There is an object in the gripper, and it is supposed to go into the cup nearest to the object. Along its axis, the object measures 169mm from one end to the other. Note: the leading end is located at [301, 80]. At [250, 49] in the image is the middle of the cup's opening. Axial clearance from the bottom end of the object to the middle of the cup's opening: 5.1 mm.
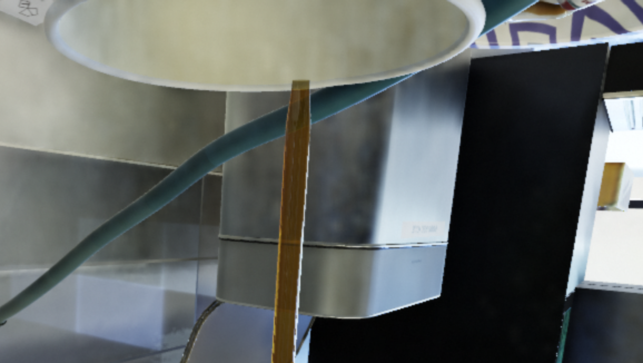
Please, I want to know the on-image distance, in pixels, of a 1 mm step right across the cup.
4.6

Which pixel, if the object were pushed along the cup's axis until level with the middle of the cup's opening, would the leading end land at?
[303, 56]

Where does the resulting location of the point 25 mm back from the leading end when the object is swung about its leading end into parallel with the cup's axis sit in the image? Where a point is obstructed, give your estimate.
[291, 193]

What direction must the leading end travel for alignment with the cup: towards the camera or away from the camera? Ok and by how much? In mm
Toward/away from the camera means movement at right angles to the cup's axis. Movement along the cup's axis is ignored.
6.2 mm towards

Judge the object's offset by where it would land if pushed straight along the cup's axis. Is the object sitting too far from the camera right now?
Yes

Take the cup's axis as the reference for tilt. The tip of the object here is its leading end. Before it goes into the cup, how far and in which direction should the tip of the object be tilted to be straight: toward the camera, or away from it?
2° away from the camera
